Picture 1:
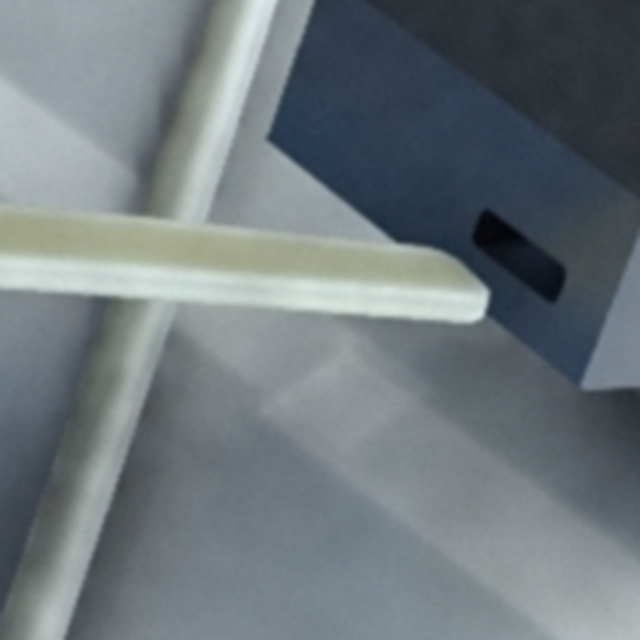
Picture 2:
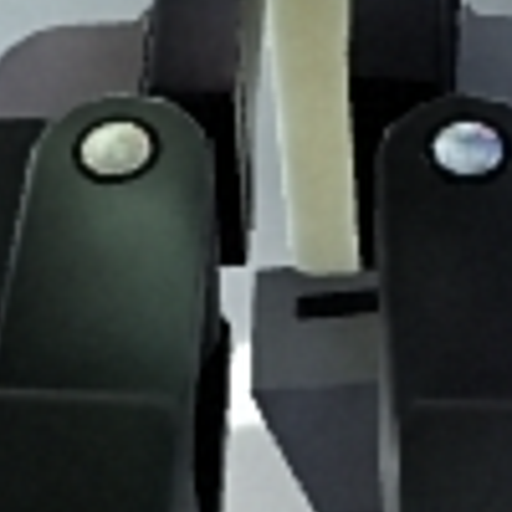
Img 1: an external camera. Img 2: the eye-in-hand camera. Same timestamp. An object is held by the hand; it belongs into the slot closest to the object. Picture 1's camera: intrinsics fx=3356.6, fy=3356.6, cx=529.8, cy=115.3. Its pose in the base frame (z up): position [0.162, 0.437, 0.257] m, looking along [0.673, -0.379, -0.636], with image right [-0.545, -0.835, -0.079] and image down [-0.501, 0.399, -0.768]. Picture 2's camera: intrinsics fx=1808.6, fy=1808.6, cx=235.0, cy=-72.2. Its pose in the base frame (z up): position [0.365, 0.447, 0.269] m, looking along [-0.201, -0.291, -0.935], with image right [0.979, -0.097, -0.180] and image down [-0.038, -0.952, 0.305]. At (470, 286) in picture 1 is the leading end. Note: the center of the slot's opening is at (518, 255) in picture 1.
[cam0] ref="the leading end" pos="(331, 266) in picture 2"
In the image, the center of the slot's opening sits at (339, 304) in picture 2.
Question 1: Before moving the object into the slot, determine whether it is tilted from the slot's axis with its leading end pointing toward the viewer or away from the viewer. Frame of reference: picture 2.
away

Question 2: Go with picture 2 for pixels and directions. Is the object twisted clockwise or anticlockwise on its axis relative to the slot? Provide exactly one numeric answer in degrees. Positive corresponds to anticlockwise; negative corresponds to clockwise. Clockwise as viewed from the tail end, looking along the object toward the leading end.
2

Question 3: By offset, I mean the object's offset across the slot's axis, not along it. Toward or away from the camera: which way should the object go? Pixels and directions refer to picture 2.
Toward the camera

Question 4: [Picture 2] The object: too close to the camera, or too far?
Too far

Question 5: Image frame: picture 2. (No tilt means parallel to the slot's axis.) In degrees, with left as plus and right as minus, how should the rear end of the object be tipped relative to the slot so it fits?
+11°

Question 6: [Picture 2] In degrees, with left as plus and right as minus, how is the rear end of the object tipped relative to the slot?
-11°
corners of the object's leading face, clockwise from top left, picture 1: (450, 247), (502, 297), (492, 326), (440, 276)
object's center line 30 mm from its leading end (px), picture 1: (126, 254)
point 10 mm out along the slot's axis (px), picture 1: (425, 257)
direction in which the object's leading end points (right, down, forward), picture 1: [0.82, 0.10, 0.56]
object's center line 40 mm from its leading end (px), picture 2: (323, 55)
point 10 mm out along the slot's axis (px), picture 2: (319, 259)
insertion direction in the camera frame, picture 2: [0.26, 0.65, 0.71]
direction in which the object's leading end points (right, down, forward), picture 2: [0.06, 0.67, 0.74]
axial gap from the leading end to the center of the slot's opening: 4 mm
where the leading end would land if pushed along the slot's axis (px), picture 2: (338, 284)
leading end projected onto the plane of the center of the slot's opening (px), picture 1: (508, 285)
